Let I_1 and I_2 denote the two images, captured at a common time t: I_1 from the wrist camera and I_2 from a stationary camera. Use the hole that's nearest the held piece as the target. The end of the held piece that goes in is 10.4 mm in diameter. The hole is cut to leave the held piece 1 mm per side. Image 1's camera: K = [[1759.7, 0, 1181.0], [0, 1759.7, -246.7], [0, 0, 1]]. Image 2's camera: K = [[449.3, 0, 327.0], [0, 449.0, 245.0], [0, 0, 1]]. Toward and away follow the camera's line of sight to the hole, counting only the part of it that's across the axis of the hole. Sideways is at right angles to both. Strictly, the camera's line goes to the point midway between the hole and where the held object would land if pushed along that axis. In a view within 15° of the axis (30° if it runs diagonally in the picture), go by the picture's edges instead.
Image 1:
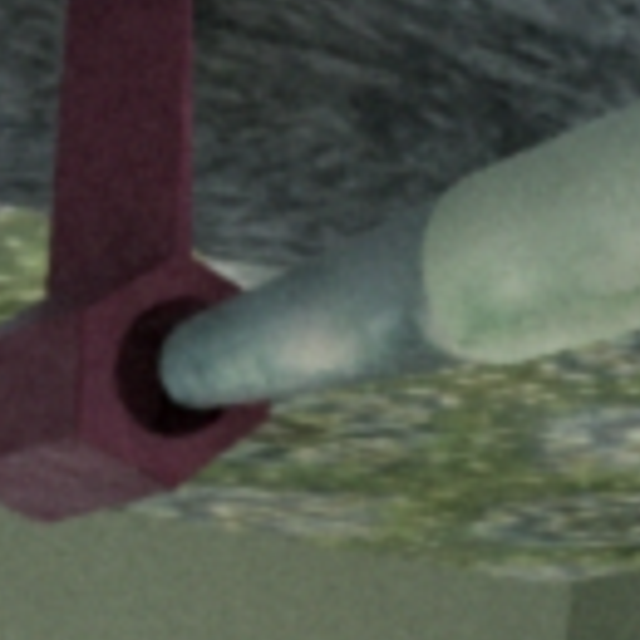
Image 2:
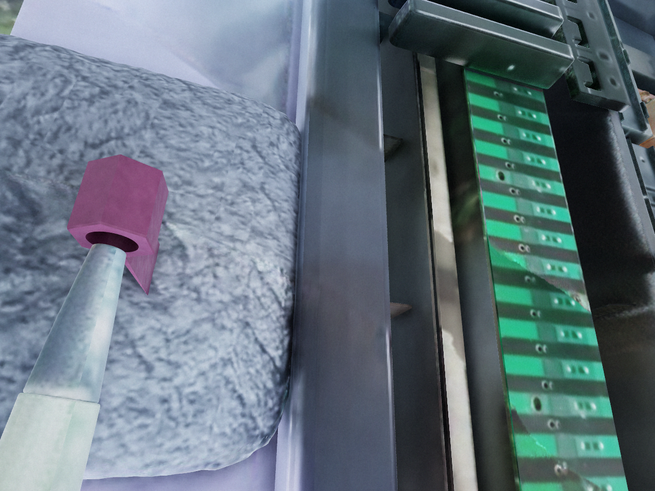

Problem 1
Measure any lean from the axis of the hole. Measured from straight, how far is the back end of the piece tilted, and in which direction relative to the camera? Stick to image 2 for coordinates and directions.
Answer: 2°, away from the camera

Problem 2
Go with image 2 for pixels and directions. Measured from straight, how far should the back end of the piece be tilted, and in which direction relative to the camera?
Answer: 2°, toward the camera

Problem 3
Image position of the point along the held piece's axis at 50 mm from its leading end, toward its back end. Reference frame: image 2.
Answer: [30, 472]

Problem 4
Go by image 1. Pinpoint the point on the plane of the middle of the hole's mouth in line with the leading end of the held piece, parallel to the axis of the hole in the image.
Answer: [182, 367]

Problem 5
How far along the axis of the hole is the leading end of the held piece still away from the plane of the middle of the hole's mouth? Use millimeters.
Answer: 2.1 mm

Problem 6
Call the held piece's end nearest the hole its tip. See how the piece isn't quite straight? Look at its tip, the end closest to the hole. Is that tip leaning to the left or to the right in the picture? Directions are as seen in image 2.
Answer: Right

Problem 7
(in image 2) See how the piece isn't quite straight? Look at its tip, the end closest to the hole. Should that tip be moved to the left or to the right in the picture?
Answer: Left

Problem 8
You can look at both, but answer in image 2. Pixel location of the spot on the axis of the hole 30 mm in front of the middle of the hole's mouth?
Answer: [79, 363]

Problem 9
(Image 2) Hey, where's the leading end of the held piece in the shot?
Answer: [109, 249]

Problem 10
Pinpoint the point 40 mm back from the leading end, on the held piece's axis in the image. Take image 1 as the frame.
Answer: [544, 256]

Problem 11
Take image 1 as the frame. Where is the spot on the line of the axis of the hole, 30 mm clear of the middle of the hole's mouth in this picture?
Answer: [412, 295]

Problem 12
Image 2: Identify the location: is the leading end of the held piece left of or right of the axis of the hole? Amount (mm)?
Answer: Left, 0.2 mm

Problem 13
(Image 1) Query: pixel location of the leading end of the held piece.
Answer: [197, 363]

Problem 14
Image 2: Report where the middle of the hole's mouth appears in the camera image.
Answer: [112, 242]

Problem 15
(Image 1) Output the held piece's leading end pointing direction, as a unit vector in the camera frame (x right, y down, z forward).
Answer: [-0.90, 0.33, 0.30]

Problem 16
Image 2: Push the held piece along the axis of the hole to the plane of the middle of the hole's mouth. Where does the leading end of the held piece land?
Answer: [111, 242]

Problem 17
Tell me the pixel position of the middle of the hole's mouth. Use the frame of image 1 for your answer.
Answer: [181, 365]
